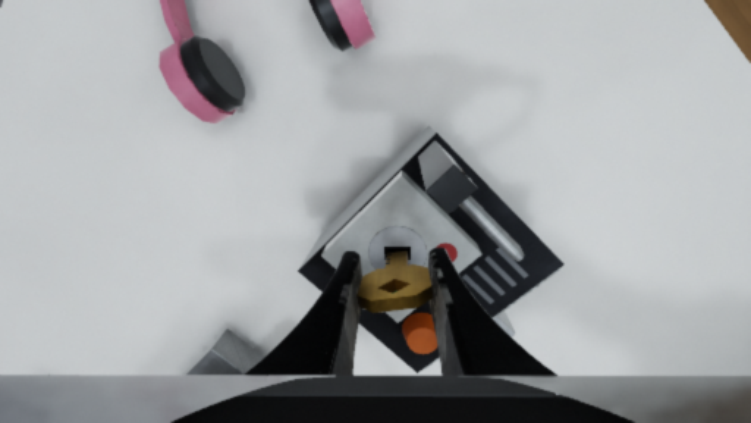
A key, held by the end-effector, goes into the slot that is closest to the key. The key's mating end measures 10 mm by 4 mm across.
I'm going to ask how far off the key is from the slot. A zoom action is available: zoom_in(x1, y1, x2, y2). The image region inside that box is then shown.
zoom_in(320, 200, 470, 350)
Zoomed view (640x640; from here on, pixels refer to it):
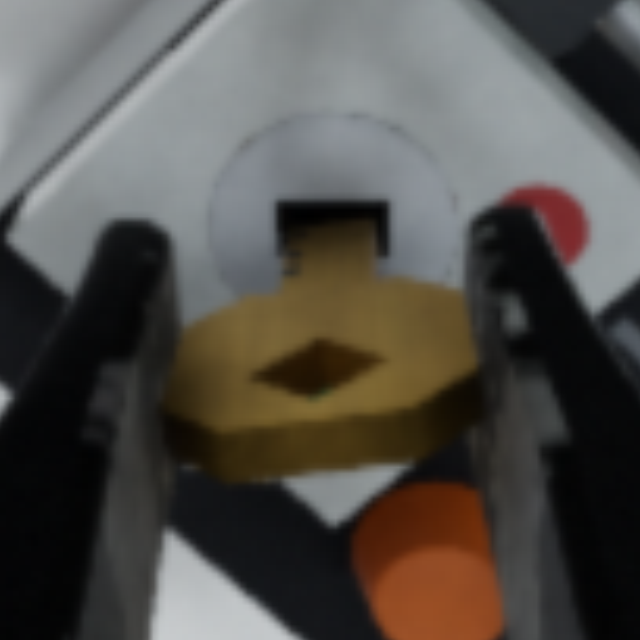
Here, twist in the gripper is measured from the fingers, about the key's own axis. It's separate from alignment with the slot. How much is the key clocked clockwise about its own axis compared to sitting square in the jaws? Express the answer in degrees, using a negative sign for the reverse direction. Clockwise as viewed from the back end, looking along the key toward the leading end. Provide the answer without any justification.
-8
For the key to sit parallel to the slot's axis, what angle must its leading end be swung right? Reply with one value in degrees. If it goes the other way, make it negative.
-1
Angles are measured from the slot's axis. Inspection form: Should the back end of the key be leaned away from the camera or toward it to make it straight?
The back end should be leaned 6° away from the camera.
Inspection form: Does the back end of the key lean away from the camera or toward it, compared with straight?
The back end leans 6° toward the camera.
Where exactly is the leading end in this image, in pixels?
(333, 231)
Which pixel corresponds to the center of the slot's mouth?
(332, 229)
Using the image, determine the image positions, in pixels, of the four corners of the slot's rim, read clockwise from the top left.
(281, 206), (383, 206), (383, 252), (283, 252)
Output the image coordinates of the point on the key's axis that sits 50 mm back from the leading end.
(319, 424)
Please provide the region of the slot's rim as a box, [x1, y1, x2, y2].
[281, 206, 383, 252]
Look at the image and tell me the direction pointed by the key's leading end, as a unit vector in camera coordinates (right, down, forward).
[0.09, -0.21, 0.97]
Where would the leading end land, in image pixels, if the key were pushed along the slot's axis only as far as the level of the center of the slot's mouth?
(333, 229)
